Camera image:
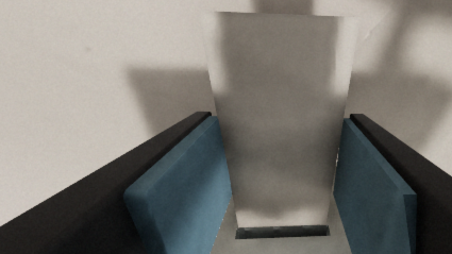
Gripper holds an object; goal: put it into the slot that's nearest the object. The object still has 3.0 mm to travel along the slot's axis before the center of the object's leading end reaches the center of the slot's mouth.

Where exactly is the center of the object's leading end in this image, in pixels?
(282, 223)
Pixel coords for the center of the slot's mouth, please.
(283, 231)
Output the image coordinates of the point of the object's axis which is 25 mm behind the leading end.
(282, 176)
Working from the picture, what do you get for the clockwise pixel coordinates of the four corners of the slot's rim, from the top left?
(237, 228), (328, 224), (330, 235), (234, 239)
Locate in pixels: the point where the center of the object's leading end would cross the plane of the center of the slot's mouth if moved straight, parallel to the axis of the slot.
(282, 228)
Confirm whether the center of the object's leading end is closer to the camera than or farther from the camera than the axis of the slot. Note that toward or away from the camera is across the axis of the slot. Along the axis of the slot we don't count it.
farther
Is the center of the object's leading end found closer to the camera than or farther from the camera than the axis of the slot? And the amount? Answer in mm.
2 mm farther
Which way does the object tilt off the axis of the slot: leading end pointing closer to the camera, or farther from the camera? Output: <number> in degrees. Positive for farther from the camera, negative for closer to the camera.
-3
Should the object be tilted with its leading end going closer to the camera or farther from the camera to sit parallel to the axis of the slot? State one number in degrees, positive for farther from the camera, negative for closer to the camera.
3
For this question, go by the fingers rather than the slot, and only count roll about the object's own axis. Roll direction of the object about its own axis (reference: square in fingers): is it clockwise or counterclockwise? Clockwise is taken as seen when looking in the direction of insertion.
counterclockwise
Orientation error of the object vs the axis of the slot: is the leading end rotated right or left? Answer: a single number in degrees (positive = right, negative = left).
-1
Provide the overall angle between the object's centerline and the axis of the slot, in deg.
3
